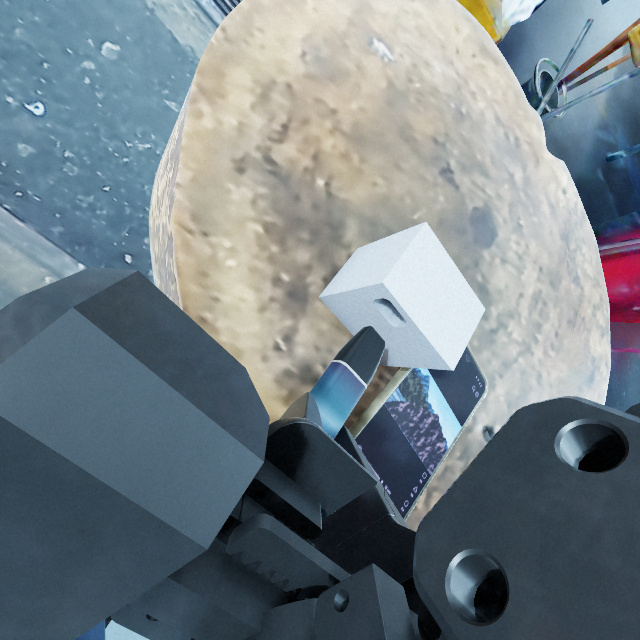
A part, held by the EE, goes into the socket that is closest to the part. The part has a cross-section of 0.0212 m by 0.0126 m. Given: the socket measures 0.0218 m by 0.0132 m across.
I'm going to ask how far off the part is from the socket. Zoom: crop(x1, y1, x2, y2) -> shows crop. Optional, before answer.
crop(270, 260, 470, 460)
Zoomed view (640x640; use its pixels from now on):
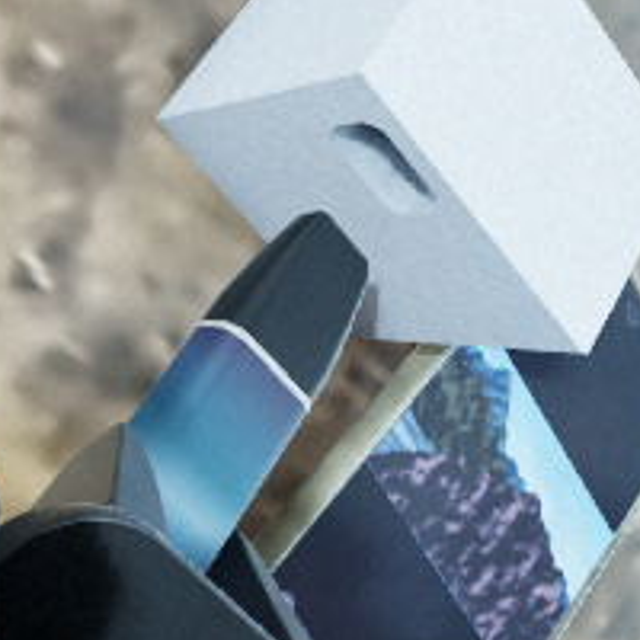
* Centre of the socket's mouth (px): (384, 170)
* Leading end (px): (339, 238)
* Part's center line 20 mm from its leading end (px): (277, 331)
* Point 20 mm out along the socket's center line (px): (324, 259)
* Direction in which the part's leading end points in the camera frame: [0.56, -0.71, 0.42]
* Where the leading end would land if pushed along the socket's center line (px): (381, 177)
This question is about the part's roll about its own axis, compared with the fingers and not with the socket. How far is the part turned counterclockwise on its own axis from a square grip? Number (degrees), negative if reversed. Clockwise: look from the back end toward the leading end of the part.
-1
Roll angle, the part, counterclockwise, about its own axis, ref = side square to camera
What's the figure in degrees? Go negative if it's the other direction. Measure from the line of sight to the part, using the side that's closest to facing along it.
-31
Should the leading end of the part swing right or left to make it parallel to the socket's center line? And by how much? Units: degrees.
0 deg
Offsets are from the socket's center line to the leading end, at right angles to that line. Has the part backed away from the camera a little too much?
Yes
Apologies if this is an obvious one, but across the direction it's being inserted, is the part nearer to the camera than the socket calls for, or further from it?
further
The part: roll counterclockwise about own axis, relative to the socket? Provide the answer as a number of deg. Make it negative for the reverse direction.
+1
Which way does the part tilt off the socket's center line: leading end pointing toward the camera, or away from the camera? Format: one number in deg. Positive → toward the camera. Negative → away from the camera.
-1
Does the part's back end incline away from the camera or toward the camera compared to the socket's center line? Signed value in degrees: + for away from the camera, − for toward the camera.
-1
